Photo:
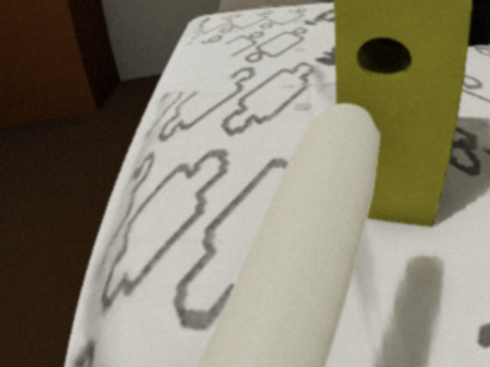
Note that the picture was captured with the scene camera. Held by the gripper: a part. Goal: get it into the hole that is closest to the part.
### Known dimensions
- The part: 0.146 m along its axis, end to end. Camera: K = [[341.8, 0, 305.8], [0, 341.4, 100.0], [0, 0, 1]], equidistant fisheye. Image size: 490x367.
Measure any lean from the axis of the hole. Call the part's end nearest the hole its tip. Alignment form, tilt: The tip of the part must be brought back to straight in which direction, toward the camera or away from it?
The tip must be brought back 13° away from the camera.
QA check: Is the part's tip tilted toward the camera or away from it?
The tip is tilted 13° toward the camera.
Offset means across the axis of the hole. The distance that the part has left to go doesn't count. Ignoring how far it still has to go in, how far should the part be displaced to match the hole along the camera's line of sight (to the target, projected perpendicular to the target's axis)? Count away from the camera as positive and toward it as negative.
+1.1 mm
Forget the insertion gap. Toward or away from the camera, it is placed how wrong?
Too much toward the camera
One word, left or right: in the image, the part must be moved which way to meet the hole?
right
